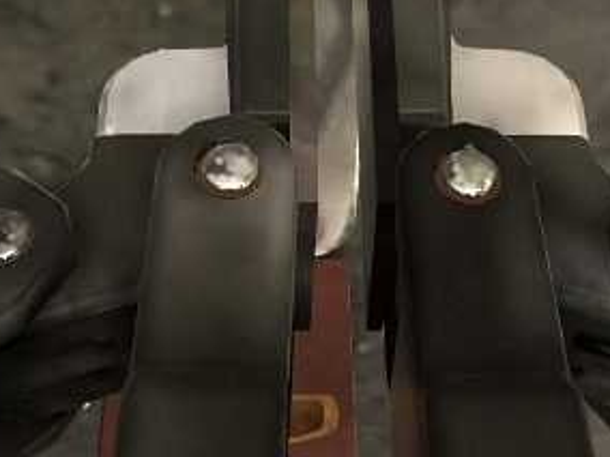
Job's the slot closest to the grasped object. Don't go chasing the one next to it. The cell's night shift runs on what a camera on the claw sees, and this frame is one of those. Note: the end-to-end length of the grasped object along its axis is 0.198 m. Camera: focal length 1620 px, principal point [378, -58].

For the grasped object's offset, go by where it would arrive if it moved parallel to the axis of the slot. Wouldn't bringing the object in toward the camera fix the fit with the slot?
Yes
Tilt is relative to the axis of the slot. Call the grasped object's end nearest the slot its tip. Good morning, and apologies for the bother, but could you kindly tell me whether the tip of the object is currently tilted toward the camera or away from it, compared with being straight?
Away
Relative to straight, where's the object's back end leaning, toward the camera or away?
It's leaning toward the camera.
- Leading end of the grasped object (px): [310, 250]
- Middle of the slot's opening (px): [267, 419]
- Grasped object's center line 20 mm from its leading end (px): [316, 170]
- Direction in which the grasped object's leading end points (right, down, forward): [-0.06, 0.67, 0.74]
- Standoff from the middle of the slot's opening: 34 mm
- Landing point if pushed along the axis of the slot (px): [301, 407]
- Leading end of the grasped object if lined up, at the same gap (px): [273, 263]
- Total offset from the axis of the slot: 6 mm
